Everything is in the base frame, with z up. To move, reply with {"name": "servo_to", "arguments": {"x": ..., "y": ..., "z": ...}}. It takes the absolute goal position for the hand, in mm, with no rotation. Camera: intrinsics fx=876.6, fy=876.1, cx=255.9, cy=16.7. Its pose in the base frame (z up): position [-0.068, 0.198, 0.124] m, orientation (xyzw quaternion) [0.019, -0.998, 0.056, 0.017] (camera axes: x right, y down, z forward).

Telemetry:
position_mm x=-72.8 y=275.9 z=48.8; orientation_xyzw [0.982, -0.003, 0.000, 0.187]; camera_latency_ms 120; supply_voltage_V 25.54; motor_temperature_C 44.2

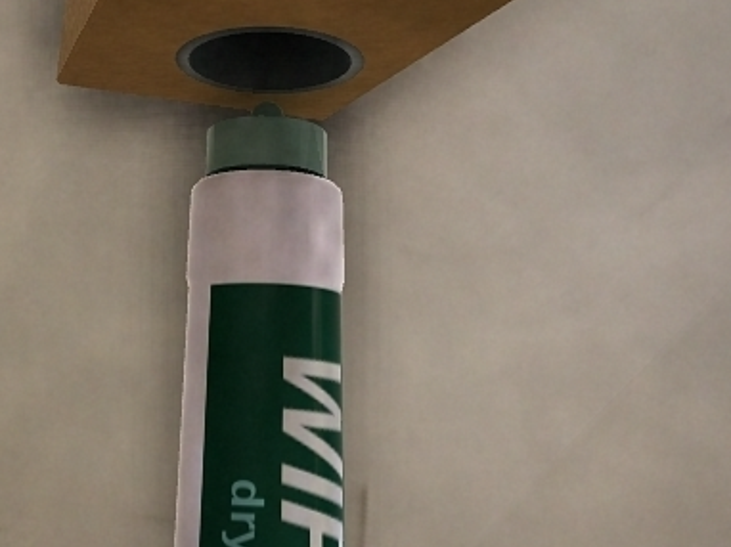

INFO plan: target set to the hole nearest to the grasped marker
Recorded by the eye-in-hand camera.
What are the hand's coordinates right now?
x=-72.8 y=275.9 z=48.8
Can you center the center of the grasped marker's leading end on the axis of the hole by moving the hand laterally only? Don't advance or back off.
{"name": "servo_to", "arguments": {"x": -72.5, "y": 273.1, "z": 57.7}}
